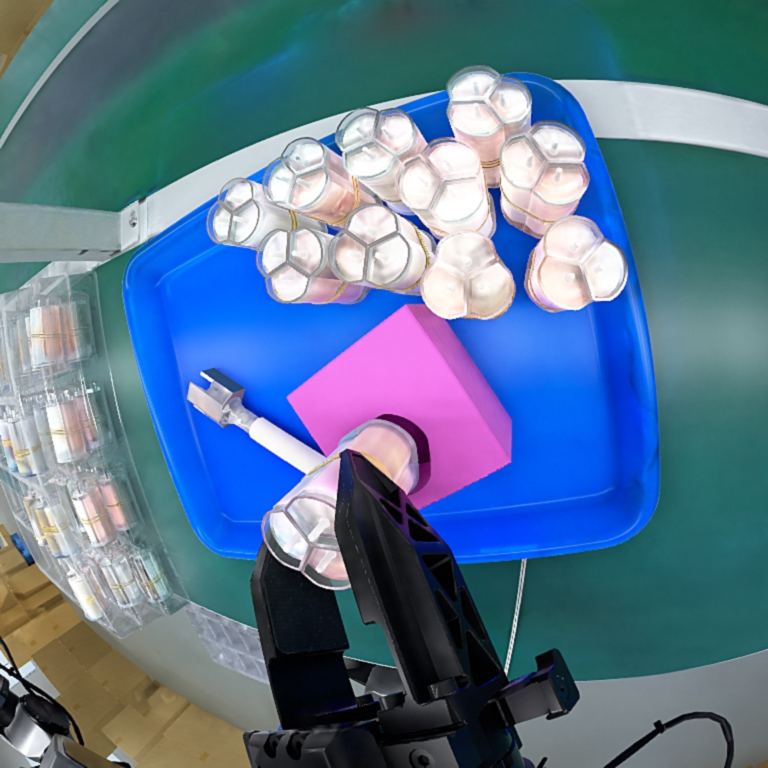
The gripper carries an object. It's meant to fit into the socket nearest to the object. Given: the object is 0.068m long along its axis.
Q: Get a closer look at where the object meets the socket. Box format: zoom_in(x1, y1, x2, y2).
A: zoom_in(260, 380, 490, 610)
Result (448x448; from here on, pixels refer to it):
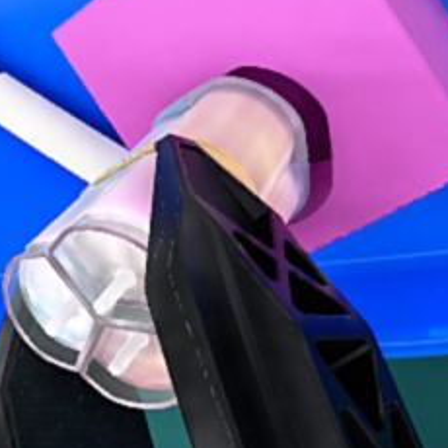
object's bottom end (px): (231, 157)
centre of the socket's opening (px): (252, 150)
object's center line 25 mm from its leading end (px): (191, 208)
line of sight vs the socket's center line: 29°
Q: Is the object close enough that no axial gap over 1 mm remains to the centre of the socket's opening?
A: yes
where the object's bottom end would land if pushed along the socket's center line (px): (232, 156)
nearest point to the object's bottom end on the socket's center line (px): (251, 152)
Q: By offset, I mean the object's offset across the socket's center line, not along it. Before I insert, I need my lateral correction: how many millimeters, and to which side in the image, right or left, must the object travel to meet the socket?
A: 4.6 mm, right
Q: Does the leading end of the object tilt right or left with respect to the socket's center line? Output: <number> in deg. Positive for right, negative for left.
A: -1
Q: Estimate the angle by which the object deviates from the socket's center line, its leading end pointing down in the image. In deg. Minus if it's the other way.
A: -1
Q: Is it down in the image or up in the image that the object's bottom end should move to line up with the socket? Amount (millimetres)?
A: up, 2.0 mm
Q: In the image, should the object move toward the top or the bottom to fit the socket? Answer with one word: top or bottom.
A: top
